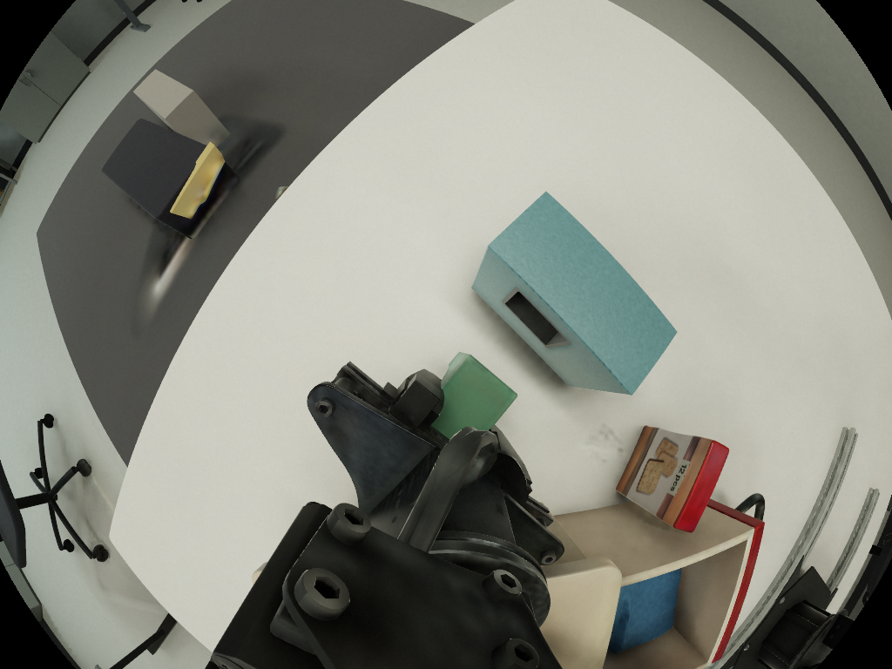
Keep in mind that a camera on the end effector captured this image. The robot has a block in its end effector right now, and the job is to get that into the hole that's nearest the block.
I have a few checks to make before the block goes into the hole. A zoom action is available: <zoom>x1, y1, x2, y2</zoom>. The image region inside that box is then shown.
<zoom>370, 250, 590, 470</zoom>
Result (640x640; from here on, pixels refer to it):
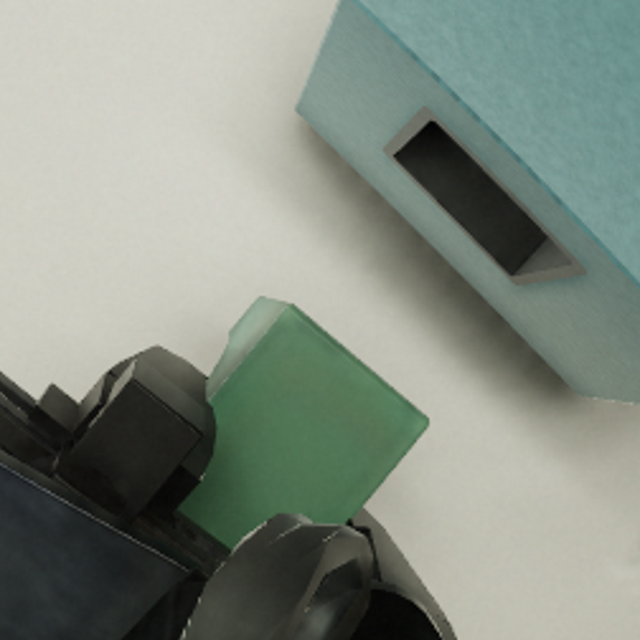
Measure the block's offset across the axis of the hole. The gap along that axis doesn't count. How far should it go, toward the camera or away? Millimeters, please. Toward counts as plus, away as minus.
-3.9 mm
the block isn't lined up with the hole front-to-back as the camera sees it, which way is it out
forward, toward the camera
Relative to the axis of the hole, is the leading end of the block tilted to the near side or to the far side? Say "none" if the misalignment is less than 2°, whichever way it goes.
none
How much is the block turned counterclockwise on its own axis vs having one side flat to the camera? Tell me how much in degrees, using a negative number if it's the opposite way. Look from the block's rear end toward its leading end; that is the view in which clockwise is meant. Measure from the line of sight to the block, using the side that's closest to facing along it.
-13.7
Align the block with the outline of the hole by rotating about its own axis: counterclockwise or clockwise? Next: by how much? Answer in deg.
Counterclockwise, 6.9°
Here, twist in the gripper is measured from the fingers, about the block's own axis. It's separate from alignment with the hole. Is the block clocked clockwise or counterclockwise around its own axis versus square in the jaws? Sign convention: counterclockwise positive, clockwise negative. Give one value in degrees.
0.3
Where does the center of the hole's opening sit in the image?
(476, 205)
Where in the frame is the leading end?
(341, 353)
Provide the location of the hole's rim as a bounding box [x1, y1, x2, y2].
[391, 118, 575, 277]
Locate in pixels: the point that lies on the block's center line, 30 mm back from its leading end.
(223, 495)
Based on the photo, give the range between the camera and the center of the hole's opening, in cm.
17.4 cm
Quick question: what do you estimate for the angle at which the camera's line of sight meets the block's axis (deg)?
85.7°
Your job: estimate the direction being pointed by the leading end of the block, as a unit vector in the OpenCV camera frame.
[0.64, -0.77, 0.08]
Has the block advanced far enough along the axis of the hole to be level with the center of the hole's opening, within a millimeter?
No
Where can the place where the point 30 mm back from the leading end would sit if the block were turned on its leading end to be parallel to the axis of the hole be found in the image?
(211, 484)
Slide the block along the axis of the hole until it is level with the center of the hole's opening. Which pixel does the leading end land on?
(484, 204)
